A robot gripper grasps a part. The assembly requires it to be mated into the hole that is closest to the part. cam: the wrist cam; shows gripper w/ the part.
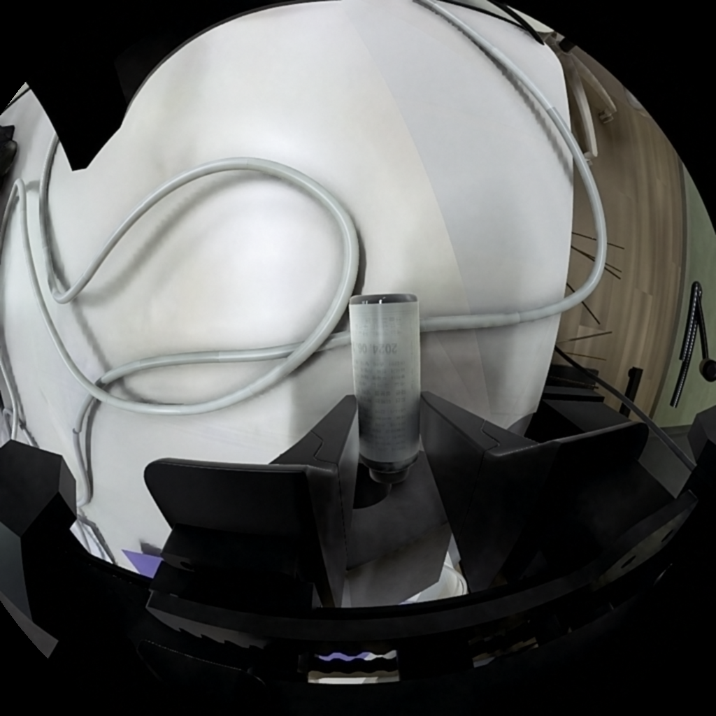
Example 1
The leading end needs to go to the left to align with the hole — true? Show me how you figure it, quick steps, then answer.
Leading end at [389, 472], hole at [354, 483]
Gap along the axis ≈ 2.2 mm
Pushed straight in, it lands at [389, 476]
Its miss has a component of 35.0 px to the right
Scale that way ≈ 2.48 px/mm
Offset = 35.0 / 2.48 = 14.1 mm
Answer: yes
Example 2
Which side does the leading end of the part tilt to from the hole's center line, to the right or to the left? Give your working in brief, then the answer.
Leading end at [389, 472]
50 mm back along its center line: [386, 351]
If it were straight, that would be at [391, 353]
The difference has a component of 5.0 px to the left
At about 2.87 px/mm, that's 5.0 / 2.87 = 1.7 mm
Its back end leans asin(1.7 / 50) = 2° that way, so its leading end points to the right
Answer: right
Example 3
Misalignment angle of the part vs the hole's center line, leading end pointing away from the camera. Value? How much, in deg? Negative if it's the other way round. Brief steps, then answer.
If it were straight, the part would be seen about 53° from end-on
It's seen about 56° from end-on
Its back end leans 56 - 53 = 3° further from the camera, so its leading end points nearer to the camera
Answer: -3
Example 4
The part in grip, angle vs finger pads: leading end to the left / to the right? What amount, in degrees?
1° right
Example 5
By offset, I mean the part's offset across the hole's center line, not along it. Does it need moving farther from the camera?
No.
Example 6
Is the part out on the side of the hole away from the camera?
Yes
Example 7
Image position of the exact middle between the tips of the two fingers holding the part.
[384, 406]
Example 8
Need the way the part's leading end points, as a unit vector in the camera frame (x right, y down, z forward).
[0.06, 0.98, 0.20]
